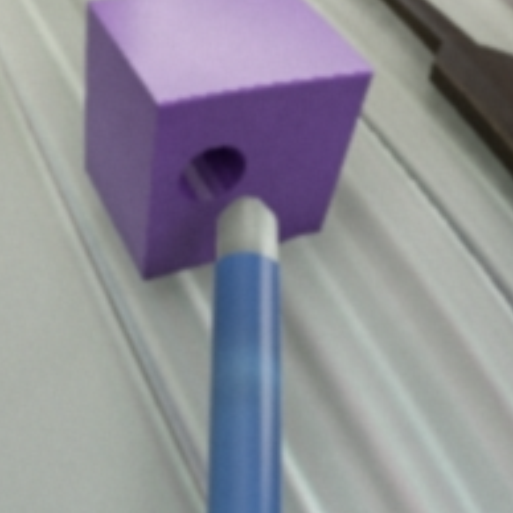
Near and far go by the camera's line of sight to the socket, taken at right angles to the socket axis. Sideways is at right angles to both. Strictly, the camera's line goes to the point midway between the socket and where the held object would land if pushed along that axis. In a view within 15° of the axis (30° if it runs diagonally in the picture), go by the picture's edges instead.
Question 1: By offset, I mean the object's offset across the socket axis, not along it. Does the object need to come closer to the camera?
No.

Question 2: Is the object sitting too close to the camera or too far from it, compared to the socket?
Too close

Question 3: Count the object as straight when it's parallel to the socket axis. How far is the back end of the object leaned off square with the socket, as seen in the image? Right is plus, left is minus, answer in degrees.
-26°

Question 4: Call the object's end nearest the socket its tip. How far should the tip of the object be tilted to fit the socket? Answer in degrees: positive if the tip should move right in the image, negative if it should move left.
-26°

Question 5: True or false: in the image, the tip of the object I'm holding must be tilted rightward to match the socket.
False

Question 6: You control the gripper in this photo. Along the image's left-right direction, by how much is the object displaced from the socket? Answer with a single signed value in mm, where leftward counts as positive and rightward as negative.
-1.8 mm
